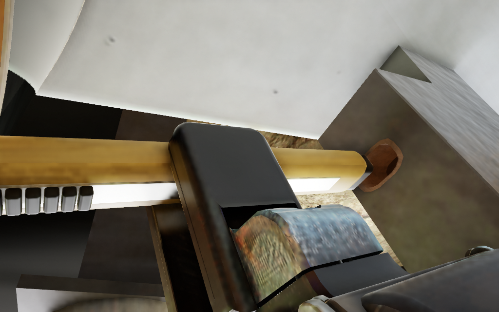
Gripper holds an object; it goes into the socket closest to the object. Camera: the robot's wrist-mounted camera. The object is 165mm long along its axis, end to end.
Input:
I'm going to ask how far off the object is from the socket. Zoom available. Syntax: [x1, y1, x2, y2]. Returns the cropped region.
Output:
[280, 90, 440, 250]
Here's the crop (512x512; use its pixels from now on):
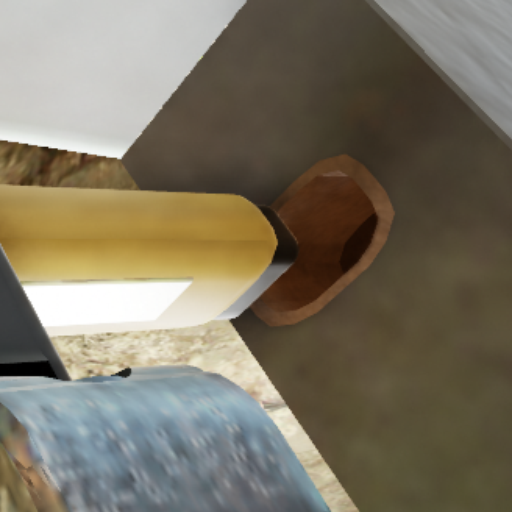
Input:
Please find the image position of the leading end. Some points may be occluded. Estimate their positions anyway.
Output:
(255, 262)
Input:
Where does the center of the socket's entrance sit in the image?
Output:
(307, 244)
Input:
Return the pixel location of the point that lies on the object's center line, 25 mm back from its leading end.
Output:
(73, 264)
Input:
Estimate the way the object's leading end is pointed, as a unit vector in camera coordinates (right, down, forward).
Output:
[0.83, 0.02, 0.55]
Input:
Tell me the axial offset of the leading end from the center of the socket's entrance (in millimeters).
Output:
2 mm
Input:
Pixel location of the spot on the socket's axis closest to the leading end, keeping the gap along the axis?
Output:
(294, 244)
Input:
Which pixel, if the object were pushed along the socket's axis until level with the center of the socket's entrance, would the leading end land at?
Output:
(268, 261)
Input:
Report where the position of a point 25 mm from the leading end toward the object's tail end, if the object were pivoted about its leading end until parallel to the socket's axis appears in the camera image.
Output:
(77, 267)
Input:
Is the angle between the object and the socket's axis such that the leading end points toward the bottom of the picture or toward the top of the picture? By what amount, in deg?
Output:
Down, 0.5 deg
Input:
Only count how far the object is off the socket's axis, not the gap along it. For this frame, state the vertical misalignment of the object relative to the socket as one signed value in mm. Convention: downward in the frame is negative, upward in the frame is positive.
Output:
-2 mm
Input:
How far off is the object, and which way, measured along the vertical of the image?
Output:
2 mm toward the bottom
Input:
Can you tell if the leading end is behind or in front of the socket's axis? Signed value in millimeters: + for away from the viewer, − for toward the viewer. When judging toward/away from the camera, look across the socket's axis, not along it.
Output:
5
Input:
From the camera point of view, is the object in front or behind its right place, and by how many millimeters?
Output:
Behind, 5 mm
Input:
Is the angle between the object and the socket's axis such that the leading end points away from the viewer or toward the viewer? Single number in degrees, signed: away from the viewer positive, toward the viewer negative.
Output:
-0.9
